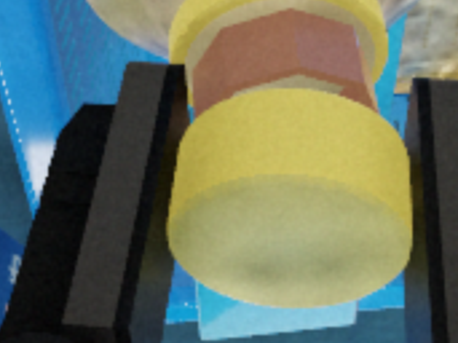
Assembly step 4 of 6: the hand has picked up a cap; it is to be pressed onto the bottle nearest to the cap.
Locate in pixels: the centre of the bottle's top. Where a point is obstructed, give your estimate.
[289, 128]
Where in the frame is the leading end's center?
[293, 157]
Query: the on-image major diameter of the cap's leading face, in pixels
229
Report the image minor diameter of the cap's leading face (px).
138
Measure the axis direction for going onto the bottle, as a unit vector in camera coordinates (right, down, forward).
[-0.10, -0.71, 0.70]
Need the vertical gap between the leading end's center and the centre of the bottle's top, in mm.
2.8
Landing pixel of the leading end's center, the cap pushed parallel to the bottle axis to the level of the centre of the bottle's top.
[290, 139]
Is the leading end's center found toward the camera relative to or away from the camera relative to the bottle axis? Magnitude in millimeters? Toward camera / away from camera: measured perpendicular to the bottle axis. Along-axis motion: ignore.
2.3 mm away
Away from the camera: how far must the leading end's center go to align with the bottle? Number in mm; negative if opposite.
-2.3
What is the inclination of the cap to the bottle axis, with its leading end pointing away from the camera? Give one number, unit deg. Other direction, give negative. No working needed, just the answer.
1
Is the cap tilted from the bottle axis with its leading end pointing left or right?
Right
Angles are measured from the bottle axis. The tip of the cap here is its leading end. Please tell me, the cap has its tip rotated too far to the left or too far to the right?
Too far to the right.
